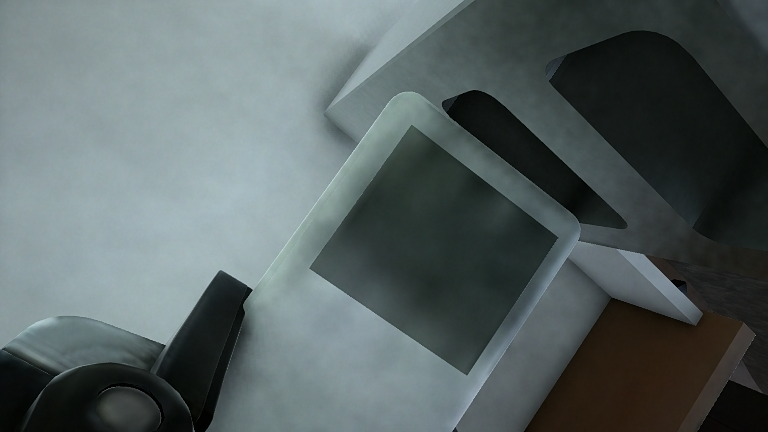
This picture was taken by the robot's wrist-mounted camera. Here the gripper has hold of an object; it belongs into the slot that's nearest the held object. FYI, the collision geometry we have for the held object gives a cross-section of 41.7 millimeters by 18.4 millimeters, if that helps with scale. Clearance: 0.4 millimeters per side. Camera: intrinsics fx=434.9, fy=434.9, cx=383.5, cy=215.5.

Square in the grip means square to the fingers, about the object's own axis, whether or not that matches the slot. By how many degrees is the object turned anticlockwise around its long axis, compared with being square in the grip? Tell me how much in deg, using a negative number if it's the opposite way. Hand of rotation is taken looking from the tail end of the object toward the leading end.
7
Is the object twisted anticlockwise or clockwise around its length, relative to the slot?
Anticlockwise
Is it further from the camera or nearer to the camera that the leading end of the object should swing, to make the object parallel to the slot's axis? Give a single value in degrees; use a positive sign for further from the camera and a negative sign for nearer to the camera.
1
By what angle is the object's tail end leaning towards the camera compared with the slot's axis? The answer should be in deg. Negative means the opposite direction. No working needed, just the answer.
-1
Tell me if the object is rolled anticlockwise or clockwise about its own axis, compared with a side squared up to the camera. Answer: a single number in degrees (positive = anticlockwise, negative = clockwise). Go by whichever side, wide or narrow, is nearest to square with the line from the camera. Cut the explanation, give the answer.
-15
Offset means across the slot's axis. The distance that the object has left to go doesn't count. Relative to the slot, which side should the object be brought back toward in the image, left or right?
Right
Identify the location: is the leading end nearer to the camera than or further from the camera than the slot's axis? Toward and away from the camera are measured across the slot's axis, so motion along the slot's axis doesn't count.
Nearer
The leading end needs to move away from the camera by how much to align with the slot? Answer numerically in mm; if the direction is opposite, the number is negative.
6.0
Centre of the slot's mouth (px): (532, 165)
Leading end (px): (486, 159)
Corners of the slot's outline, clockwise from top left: (435, 103), (483, 85), (637, 231), (567, 221)
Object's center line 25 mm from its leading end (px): (409, 269)
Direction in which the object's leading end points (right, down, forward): [0.58, -0.81, 0.08]
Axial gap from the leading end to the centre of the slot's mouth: 6.1 mm
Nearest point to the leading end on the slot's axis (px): (516, 190)
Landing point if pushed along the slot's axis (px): (503, 133)
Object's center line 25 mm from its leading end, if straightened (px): (410, 269)
